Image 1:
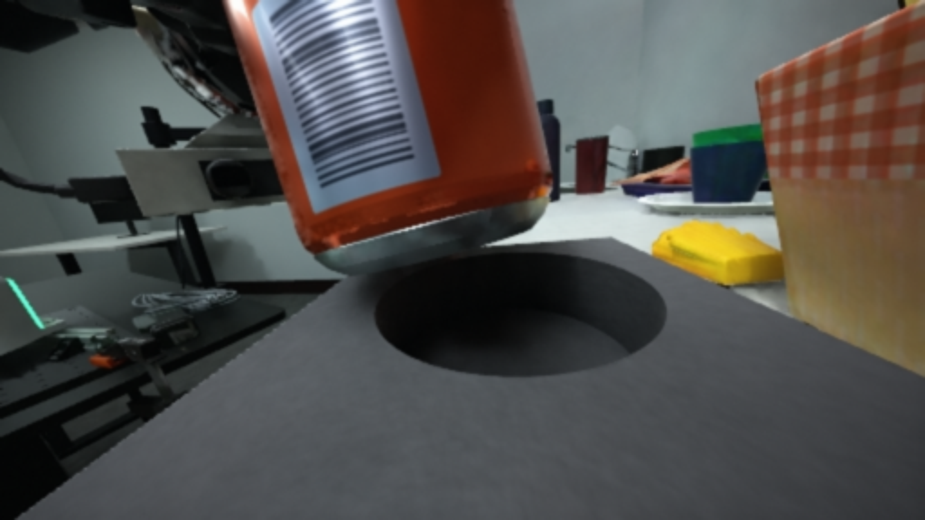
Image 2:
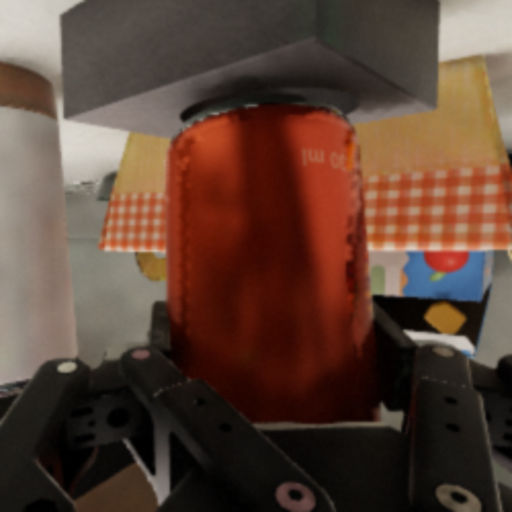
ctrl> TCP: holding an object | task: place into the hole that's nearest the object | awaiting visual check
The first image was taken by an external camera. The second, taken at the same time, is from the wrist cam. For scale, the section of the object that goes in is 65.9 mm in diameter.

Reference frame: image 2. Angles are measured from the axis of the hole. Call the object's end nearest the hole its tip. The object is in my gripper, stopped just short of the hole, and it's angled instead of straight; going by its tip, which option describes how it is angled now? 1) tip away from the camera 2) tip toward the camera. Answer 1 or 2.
1
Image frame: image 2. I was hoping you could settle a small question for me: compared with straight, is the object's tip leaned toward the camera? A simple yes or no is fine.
No
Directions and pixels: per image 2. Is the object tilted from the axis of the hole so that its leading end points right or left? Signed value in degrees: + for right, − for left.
-2
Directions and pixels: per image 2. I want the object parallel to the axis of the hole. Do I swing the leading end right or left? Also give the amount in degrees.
Right, 2 degrees
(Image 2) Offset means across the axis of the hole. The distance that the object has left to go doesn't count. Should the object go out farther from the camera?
Yes
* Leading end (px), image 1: (442, 249)
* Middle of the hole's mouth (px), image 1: (507, 286)
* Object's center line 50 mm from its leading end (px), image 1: (393, 66)
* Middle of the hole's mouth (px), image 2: (266, 114)
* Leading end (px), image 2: (256, 130)
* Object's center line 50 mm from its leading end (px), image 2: (263, 268)
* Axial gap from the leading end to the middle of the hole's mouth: 9.6 mm
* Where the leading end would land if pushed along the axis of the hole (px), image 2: (256, 102)
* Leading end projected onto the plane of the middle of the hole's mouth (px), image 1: (445, 281)
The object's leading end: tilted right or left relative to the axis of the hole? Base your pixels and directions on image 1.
Right
